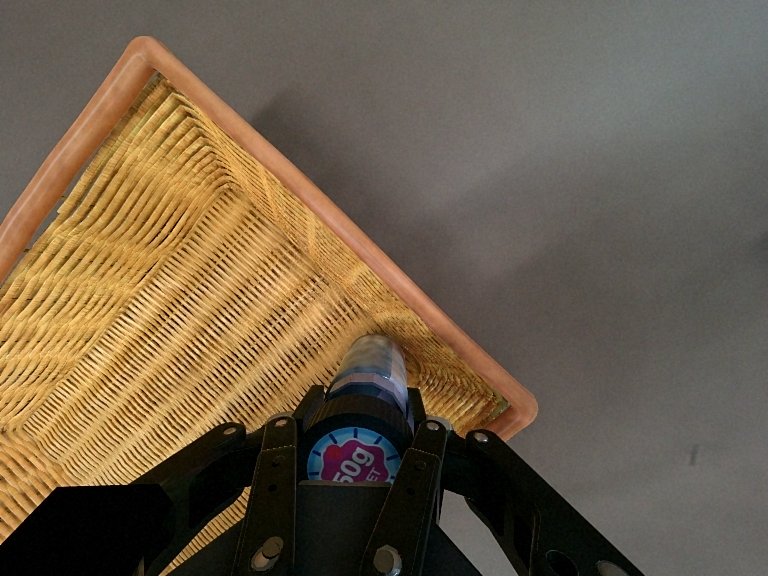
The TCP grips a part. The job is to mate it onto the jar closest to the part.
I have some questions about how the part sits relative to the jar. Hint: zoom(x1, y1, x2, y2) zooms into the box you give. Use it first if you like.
zoom(250, 340, 430, 520)
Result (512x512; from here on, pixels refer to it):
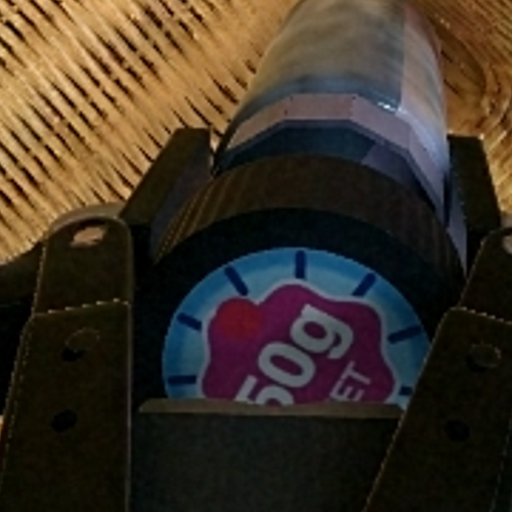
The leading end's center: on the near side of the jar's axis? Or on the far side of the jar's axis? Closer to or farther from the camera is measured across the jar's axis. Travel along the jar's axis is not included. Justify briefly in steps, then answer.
Leading end at (308, 299), jar at (321, 236)
Gap along the axis ≈ 12.2 mm
Pushed straight on, it lands at (319, 248)
Its miss has a component of 12.6 px to the far side
Scale that way ≈ 5.1 px/mm
Offset = 12.6 / 5.1 = 2.5 mm
Answer: Far side
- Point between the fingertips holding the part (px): (332, 175)
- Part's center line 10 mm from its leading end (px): (299, 351)
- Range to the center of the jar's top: 14.4 cm
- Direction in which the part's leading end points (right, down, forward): [0.02, -0.14, 0.99]
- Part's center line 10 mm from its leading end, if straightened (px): (297, 349)
